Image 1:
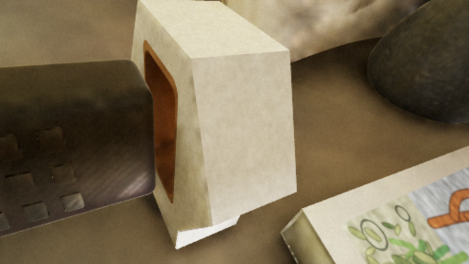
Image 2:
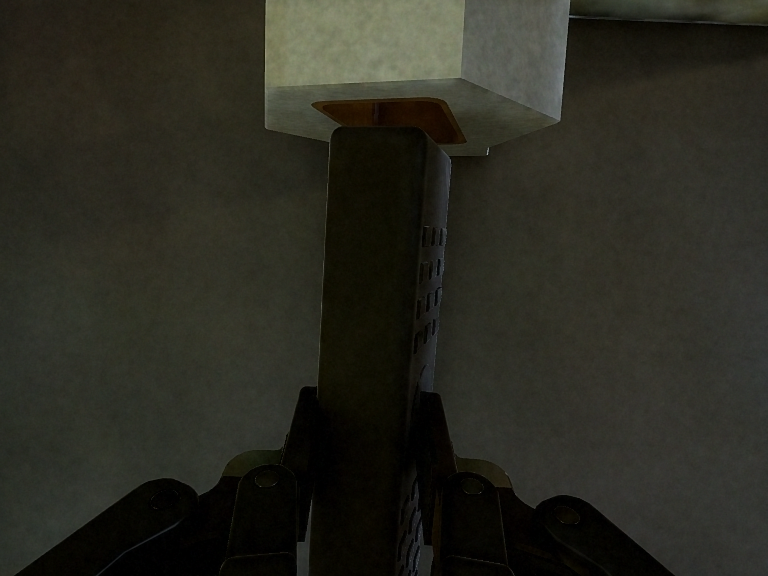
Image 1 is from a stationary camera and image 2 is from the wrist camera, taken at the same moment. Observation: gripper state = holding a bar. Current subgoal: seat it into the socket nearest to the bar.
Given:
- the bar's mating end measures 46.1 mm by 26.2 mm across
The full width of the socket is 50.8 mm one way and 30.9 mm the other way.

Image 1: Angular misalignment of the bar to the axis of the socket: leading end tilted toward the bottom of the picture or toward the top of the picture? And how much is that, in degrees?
down, 1°
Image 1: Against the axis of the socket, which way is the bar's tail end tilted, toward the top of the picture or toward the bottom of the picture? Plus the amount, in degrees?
up, 1°
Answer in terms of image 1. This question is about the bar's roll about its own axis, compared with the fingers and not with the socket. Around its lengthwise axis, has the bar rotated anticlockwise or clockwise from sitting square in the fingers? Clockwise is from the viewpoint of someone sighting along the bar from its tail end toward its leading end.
anticlockwise
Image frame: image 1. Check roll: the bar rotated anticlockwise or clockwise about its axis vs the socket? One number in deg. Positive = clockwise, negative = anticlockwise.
-1
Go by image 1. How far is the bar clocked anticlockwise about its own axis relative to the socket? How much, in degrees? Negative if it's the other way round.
1
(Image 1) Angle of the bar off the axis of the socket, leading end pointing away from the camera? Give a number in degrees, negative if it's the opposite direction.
-1
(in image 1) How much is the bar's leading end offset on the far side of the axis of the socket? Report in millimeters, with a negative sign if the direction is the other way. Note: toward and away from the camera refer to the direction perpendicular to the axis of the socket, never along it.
0
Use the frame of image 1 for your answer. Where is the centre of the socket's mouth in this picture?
[158, 127]
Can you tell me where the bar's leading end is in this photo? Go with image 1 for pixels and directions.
[147, 129]
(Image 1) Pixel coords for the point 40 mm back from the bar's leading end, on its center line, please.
[11, 153]
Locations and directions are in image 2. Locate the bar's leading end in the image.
[398, 140]
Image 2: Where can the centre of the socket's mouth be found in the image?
[399, 126]
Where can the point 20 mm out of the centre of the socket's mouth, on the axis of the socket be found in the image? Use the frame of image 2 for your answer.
[396, 195]
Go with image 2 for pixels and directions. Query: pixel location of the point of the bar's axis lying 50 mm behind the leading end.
[386, 307]
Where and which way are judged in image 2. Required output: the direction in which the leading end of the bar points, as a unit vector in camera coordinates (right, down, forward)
[0.07, -0.99, -0.13]
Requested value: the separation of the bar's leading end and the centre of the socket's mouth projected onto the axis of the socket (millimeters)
4 mm
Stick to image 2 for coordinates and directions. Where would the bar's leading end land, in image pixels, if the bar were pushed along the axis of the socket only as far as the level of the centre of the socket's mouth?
[398, 126]
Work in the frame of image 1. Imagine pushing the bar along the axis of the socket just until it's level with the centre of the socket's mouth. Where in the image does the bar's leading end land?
[158, 126]
